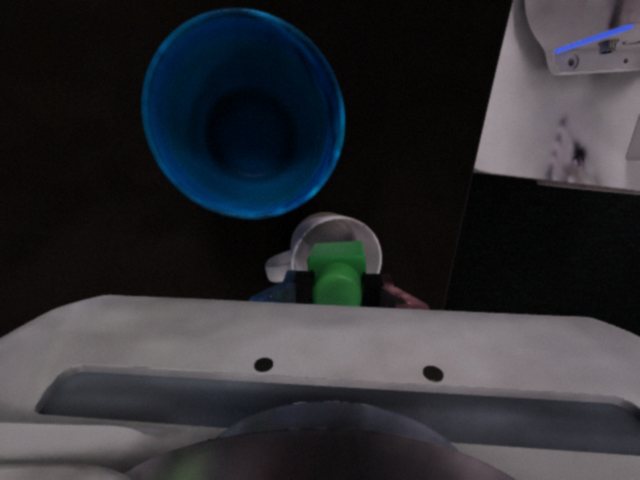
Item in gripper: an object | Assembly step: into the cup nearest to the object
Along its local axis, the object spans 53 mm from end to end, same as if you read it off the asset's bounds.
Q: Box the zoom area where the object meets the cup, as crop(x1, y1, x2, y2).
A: crop(240, 170, 410, 340)
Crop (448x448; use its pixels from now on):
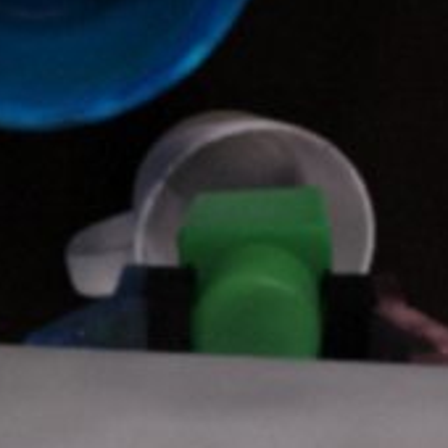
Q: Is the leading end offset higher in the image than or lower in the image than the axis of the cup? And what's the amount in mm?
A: Higher, 0.4 mm
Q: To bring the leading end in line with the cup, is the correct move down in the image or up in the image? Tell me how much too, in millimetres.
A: Down, 0.4 mm
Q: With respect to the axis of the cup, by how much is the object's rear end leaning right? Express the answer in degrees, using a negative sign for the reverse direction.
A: -15.8
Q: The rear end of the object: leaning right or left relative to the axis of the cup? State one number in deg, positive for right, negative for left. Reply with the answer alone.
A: -15.8
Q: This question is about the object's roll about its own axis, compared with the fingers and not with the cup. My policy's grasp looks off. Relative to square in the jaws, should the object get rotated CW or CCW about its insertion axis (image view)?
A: CW
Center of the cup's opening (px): (256,245)
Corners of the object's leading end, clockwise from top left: (193,192), (323,184), (329,307), (204,312)
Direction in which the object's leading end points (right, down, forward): [0.09, -0.23, 0.97]
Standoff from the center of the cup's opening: 5.2 mm
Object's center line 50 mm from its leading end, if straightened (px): (326,335)
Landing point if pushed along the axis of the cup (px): (257,243)
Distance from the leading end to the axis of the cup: 0.4 mm
